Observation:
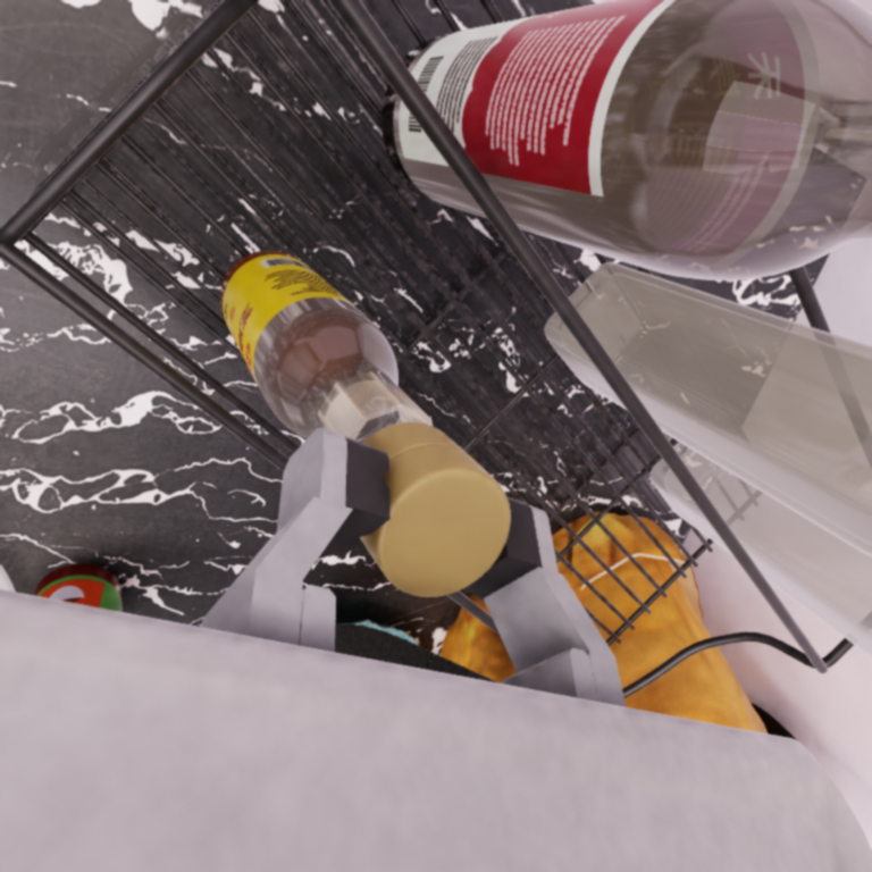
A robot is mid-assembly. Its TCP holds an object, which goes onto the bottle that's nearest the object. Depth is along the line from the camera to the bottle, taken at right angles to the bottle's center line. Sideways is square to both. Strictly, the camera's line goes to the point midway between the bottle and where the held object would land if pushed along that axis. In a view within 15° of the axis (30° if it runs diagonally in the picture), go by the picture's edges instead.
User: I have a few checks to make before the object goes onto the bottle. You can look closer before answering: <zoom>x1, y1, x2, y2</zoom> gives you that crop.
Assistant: <zoom>290, 330, 520, 560</zoom>
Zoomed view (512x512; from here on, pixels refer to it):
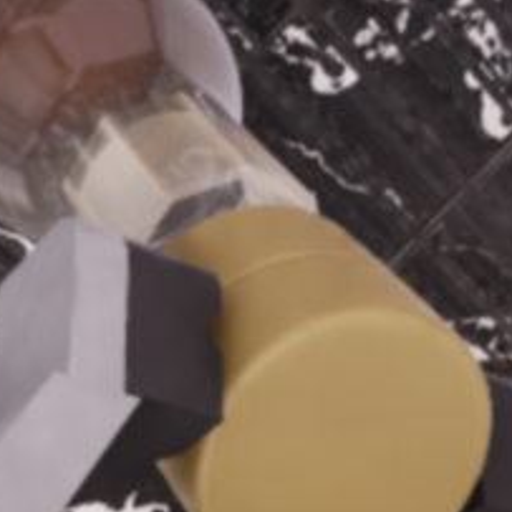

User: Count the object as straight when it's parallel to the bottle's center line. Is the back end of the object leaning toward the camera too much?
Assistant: Yes

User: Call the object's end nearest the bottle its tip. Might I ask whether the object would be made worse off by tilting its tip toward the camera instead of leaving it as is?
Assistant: No

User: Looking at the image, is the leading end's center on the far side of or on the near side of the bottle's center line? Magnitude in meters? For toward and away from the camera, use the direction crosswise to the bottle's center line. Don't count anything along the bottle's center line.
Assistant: far side, 0.004 m
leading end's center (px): (249, 336)
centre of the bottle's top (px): (226, 271)
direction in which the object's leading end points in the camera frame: [-0.39, -0.36, 0.85]
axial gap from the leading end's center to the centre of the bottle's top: 0.007 m
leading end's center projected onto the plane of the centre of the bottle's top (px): (226, 306)
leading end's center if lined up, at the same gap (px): (249, 300)
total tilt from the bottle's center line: 3°
